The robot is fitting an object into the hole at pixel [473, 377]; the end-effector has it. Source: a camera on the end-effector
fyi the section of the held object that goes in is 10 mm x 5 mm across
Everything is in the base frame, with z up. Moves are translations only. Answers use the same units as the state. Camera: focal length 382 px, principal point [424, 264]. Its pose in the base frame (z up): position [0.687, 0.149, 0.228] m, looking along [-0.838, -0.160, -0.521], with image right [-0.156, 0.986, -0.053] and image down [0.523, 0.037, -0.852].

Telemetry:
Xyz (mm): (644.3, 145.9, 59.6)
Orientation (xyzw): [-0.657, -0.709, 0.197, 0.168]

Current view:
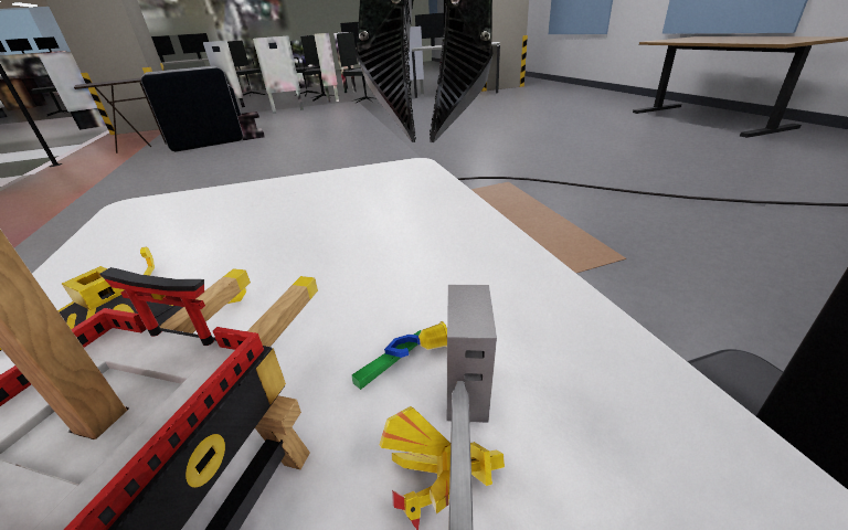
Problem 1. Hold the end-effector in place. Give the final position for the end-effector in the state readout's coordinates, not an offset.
(644.3, 145.9, 59.6)
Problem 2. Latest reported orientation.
[-0.657, -0.709, 0.197, 0.168]
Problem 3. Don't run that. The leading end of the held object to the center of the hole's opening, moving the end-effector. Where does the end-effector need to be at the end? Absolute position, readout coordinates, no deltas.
(642.4, 153.9, 63.9)
